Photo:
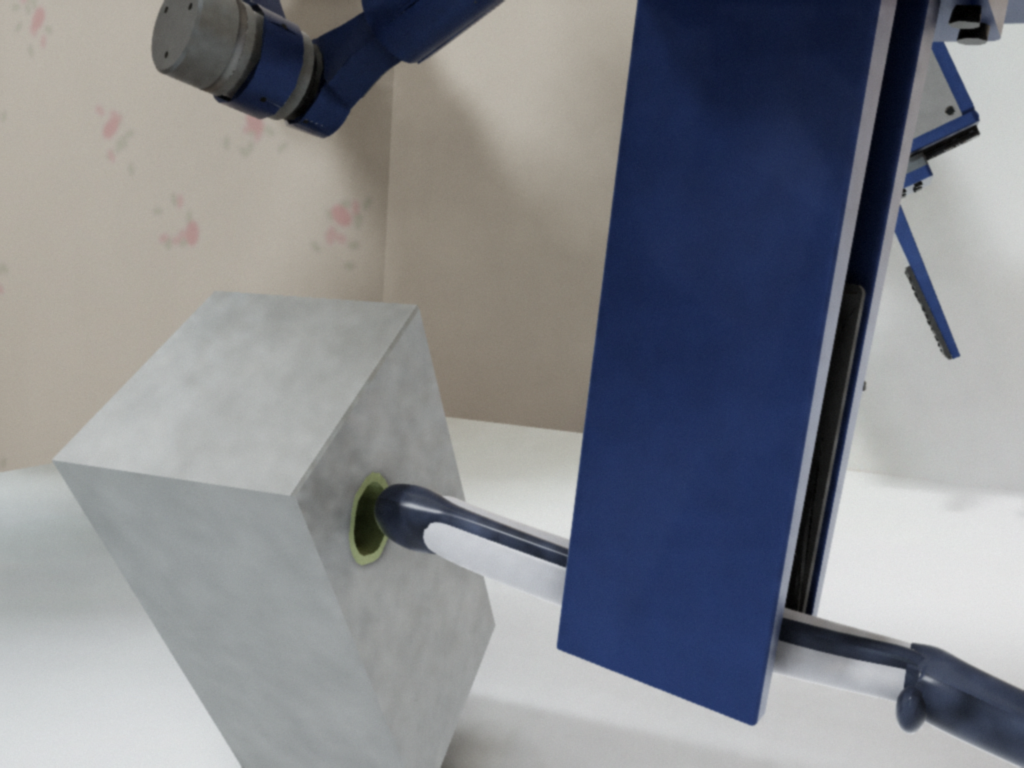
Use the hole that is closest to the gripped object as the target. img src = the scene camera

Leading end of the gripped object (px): [388, 509]
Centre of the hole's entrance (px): [371, 519]
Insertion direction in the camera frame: [-0.94, -0.09, 0.32]
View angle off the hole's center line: 63.8 deg
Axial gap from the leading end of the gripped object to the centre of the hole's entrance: 3.7 mm
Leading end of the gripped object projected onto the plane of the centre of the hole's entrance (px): [368, 506]

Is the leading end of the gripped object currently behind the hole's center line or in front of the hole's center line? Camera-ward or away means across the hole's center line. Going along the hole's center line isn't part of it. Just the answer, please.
In front

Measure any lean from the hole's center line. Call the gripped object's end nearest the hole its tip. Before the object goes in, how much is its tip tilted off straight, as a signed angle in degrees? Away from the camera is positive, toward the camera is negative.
+13.2°

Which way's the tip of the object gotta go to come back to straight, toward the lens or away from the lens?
Toward

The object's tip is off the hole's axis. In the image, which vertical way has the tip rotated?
Up

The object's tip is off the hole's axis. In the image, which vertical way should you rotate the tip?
Down
